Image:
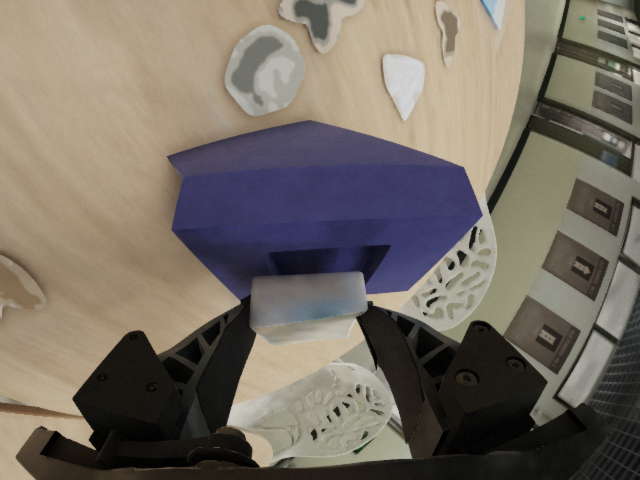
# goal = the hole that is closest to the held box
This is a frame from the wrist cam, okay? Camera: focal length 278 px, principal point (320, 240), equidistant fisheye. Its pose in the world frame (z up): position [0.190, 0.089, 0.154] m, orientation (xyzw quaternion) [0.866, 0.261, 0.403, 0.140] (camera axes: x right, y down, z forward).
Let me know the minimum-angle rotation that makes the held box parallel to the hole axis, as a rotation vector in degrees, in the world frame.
[2, 4, 4]

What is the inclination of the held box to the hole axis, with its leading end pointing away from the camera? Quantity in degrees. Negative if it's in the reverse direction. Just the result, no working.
6

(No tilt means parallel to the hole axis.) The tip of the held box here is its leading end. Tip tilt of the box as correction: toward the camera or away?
As correction, the tip should be tilted 6° toward the camera.

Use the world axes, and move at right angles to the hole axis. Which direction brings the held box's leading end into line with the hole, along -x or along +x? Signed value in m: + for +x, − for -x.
-0.006

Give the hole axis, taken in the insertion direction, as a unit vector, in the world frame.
[0.00, 0.69, -0.72]

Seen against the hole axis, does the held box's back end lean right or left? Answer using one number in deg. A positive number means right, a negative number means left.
-1

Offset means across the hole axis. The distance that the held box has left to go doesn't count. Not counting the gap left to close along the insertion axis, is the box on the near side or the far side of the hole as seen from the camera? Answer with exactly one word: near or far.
far

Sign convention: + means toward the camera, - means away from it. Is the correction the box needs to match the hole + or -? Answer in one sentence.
The correction is +.

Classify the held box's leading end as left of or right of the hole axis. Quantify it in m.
0.009 m left

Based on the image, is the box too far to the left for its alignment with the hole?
Yes

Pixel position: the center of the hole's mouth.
(324, 274)

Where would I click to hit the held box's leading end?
(308, 296)

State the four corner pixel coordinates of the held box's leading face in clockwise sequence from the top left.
(250, 273), (363, 269), (349, 310), (271, 313)

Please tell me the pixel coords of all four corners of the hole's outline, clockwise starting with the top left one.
(260, 251), (392, 244), (366, 288), (280, 293)

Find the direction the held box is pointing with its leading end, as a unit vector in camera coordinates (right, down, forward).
[-0.05, -0.85, 0.52]

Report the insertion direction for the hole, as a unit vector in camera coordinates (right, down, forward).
[-0.06, -0.90, 0.44]

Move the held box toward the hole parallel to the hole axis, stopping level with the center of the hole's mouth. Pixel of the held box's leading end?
(307, 283)

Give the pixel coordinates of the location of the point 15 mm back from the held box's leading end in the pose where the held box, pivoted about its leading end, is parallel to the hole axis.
(310, 323)

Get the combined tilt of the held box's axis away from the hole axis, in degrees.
6
